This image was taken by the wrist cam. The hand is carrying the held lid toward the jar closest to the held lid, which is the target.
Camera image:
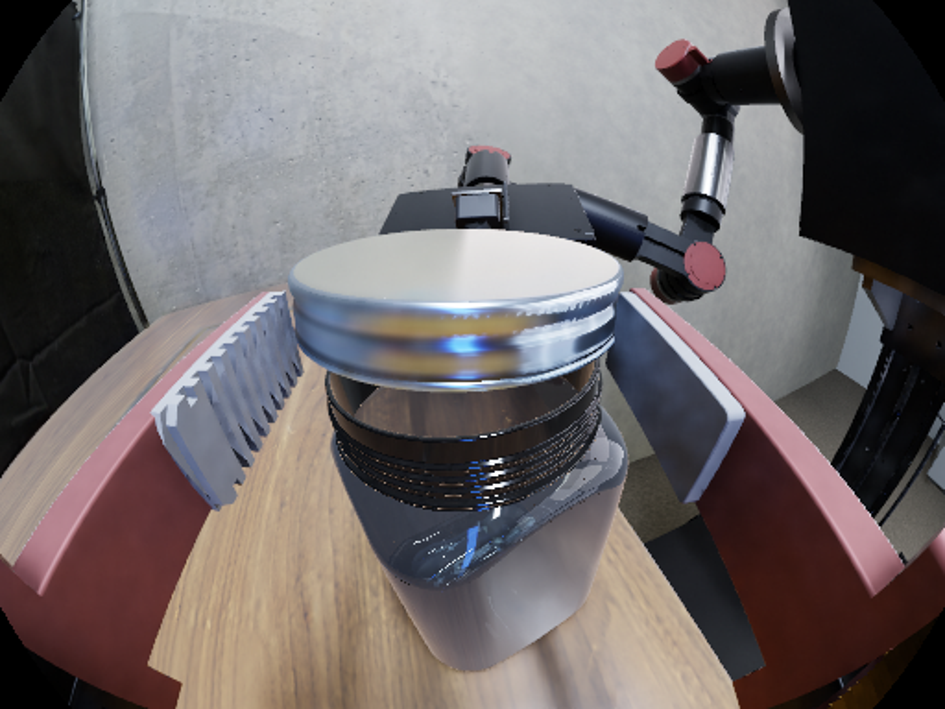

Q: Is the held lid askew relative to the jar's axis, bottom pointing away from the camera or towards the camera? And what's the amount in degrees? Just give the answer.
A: 0 deg

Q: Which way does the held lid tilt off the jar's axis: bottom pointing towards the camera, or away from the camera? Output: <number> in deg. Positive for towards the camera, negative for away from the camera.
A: 0

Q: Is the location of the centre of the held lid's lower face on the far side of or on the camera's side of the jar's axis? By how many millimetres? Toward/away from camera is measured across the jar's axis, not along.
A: 0.2 mm to the camera's side

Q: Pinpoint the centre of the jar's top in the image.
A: (460, 349)

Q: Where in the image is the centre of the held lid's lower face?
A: (456, 309)

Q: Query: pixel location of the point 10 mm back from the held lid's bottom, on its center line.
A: (456, 272)

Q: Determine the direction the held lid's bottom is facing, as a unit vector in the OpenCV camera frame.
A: [0.00, 0.89, 0.46]

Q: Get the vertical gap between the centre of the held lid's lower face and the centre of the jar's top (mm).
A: 11.8

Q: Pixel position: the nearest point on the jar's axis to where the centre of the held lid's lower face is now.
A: (455, 309)

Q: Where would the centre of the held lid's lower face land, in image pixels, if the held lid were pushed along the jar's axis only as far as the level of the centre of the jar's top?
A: (460, 349)

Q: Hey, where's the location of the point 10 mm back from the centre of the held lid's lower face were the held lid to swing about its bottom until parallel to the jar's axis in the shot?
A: (453, 272)
